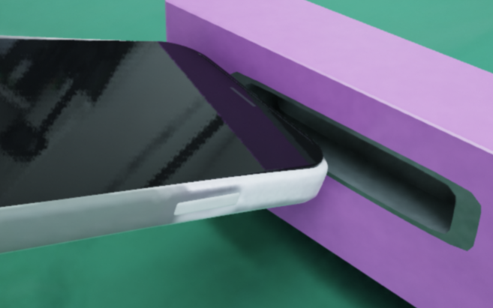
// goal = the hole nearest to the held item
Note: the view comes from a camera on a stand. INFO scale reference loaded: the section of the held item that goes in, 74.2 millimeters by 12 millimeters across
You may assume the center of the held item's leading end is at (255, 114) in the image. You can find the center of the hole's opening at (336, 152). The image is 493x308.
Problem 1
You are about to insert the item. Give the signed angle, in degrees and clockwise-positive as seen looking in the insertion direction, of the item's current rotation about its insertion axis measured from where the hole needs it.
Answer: +9°

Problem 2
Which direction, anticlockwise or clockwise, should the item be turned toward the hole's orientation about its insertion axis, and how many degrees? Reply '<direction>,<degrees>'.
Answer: anticlockwise,9

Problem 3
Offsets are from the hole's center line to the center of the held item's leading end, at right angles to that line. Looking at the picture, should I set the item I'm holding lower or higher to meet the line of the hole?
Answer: lower

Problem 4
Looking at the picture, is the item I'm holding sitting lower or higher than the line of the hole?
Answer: higher

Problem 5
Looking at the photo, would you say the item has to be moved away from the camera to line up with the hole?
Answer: No

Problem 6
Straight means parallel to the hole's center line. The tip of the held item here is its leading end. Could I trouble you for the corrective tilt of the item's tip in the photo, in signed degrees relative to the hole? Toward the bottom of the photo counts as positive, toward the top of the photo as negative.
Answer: -11°

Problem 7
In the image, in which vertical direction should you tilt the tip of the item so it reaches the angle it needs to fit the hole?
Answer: Up

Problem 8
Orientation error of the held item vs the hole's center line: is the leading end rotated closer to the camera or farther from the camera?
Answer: farther

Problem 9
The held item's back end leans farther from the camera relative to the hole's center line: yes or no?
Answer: no
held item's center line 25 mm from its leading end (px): (187, 118)
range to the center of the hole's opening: 20.9 cm
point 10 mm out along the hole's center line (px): (309, 163)
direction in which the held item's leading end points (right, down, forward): [0.70, -0.09, 0.71]
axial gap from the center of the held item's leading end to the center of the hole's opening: 0.20 cm
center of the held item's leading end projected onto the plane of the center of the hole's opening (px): (261, 112)
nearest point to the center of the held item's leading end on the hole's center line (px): (331, 154)
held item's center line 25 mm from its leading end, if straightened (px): (184, 139)
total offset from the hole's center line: 3.07 cm
